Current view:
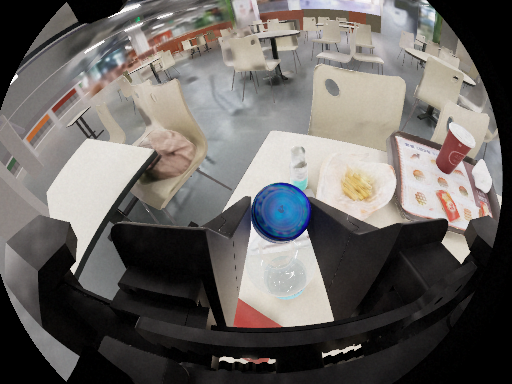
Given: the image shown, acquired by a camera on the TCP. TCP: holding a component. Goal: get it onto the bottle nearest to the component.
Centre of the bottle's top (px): (276, 245)
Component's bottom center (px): (278, 216)
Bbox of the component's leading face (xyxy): [251, 190, 305, 243]
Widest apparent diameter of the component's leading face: 55 px
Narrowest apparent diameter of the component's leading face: 53 px
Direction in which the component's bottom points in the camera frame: [-0.01, 0.34, 0.94]
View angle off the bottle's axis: 19°
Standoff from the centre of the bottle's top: 33.0 mm
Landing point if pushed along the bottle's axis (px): (282, 236)
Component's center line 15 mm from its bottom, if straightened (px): (276, 203)
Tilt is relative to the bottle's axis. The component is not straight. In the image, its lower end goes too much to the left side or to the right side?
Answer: left
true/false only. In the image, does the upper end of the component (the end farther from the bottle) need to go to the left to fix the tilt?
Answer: true
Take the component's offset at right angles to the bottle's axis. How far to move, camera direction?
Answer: 5.9 mm toward the camera.
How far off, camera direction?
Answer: 5.9 mm too far from the camera.
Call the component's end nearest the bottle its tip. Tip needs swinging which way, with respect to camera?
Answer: Toward the camera.
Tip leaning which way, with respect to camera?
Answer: Away from the camera.
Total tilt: 19°
